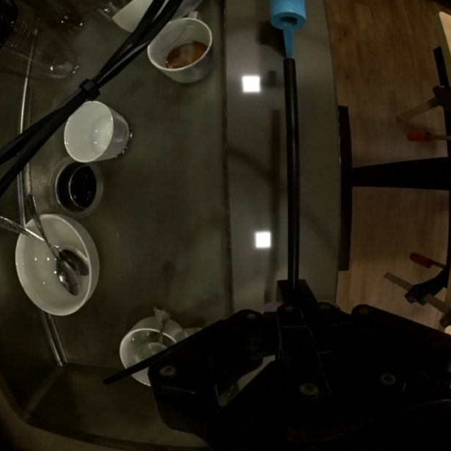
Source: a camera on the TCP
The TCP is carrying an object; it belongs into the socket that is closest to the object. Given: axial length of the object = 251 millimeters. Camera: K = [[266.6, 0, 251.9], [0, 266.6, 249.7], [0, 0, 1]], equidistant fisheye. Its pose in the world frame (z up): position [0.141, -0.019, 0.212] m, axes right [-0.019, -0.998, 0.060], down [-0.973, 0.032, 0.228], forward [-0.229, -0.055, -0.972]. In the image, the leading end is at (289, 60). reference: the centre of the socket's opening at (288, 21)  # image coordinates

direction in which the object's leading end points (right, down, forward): [-0.01, -0.99, -0.12]
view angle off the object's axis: 56 degrees
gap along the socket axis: 26.2 mm
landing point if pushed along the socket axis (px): (288, 29)
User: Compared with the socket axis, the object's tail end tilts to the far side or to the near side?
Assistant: near side
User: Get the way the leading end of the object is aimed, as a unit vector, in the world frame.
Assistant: [0.99, -0.02, -0.11]
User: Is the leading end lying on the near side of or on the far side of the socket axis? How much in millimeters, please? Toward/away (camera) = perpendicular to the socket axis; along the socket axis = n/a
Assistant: far side, 9.7 mm
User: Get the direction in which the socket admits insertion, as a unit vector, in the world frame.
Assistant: [1.00, -0.03, 0.00]
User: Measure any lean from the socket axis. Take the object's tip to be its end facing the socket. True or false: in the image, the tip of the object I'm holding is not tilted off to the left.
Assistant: False
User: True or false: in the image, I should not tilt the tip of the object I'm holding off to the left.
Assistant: True
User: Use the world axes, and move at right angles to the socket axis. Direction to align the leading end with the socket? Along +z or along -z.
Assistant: +z
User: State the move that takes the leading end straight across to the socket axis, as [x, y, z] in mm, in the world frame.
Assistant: [0.1, 1.7, 9.6]
